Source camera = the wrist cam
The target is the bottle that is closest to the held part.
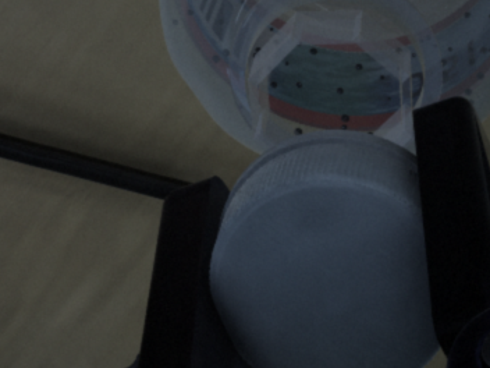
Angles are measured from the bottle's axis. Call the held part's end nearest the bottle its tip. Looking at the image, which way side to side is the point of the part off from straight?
Right
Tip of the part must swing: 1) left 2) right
1
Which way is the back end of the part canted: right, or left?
It's canted left.
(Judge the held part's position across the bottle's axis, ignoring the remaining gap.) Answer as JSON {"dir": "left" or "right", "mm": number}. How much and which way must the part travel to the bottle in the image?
{"dir": "left", "mm": 3.4}
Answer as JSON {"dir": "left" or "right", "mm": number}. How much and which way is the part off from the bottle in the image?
{"dir": "right", "mm": 3.4}
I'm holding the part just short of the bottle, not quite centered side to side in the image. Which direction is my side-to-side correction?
Leftward.
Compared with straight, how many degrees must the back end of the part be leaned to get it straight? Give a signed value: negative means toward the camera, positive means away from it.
+6°
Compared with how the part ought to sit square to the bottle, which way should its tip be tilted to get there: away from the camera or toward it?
Toward it
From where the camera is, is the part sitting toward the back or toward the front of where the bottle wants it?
back
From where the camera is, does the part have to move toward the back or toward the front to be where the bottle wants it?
front
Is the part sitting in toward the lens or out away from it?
out
